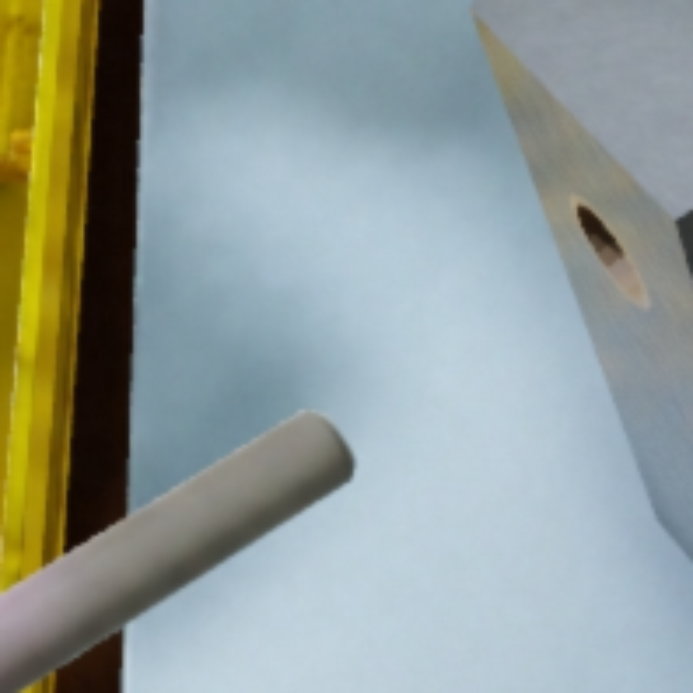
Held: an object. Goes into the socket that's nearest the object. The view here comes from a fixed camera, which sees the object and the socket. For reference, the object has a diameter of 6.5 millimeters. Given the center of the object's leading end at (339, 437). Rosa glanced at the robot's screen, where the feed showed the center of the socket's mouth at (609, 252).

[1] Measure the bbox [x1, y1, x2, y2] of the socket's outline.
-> [577, 204, 642, 299]
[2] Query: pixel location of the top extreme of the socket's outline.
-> (577, 204)
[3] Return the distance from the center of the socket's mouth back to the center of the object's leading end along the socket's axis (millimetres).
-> 23 mm
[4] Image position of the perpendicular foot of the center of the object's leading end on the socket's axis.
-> (339, 424)
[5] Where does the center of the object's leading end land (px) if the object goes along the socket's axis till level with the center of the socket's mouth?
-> (596, 273)
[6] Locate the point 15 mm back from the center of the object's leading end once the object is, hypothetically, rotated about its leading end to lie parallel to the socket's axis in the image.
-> (150, 558)
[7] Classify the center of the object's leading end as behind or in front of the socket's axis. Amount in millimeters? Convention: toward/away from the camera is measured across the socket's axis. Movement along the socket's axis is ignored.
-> behind, 9 mm
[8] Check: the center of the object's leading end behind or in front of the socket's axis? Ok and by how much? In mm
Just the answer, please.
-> behind, 9 mm
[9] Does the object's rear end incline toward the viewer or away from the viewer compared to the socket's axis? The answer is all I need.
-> toward
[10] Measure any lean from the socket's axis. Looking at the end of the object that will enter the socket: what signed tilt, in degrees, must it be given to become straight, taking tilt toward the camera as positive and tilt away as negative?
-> 4.9°
